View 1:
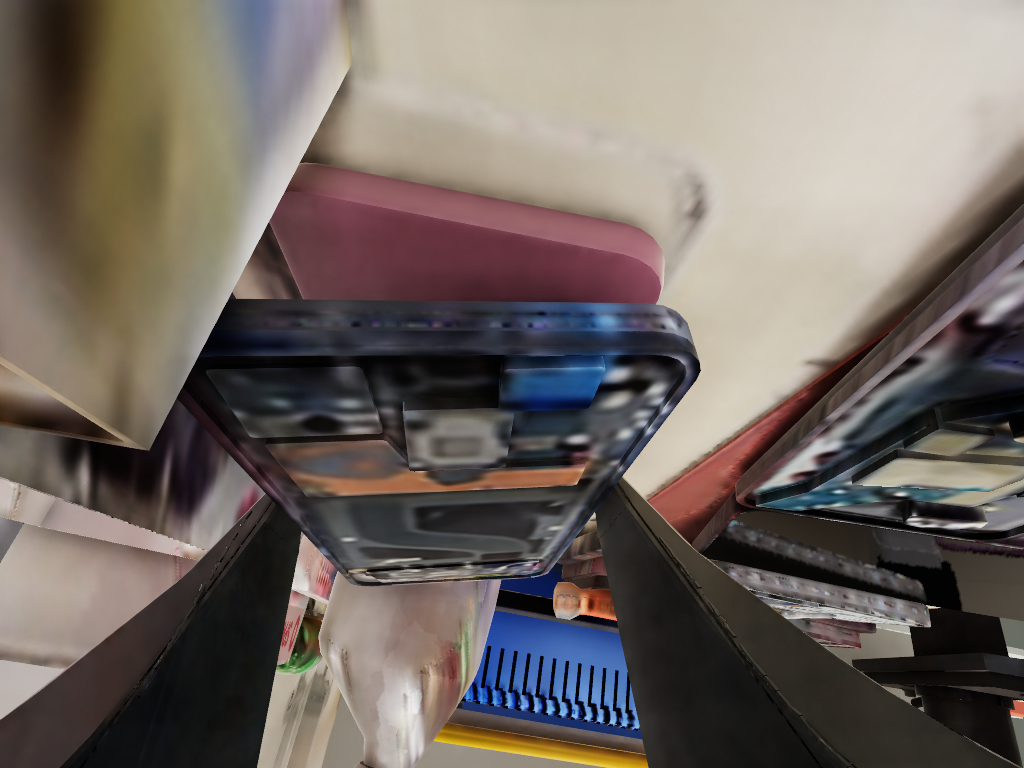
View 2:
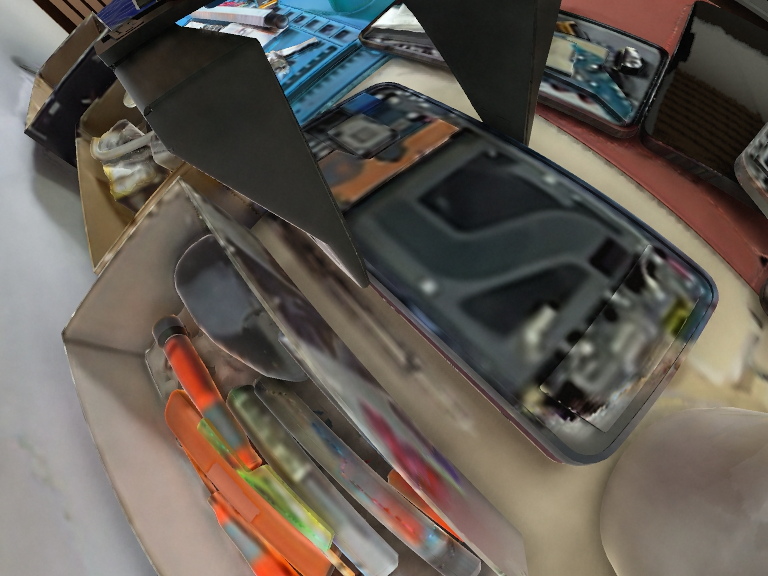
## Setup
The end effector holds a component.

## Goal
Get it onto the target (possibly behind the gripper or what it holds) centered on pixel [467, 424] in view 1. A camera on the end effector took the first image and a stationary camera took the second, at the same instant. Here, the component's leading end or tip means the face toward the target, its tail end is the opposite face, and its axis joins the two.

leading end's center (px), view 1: (450, 495)
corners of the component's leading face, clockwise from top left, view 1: (148, 295), (709, 295), (543, 556), (355, 567)
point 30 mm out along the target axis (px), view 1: (444, 525)
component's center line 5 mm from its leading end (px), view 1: (450, 513)
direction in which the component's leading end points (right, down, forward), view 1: [-0.08, -0.86, 0.50]
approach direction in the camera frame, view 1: [0.16, -0.87, 0.47]
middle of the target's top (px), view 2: (479, 255)
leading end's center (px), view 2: (462, 219)
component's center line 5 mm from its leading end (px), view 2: (462, 208)
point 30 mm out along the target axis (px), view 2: (473, 218)
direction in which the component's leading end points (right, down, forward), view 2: [0.15, 0.50, 0.85]
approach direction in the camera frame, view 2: [0.29, 0.30, 0.91]
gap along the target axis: 23 mm
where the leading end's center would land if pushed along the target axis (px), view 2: (469, 247)
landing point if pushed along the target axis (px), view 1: (467, 416)
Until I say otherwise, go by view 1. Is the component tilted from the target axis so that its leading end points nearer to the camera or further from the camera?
further
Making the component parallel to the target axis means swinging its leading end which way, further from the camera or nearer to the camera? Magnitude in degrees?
5° nearer
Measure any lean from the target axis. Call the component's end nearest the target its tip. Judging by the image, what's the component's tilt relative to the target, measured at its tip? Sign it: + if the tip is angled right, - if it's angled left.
-13°
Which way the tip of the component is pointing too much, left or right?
It points too much to the left.
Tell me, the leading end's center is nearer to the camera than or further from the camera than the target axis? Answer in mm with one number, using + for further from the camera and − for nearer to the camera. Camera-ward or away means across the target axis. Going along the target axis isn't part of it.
-5
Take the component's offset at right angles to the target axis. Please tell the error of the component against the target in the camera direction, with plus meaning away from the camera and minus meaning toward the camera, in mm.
-5 mm
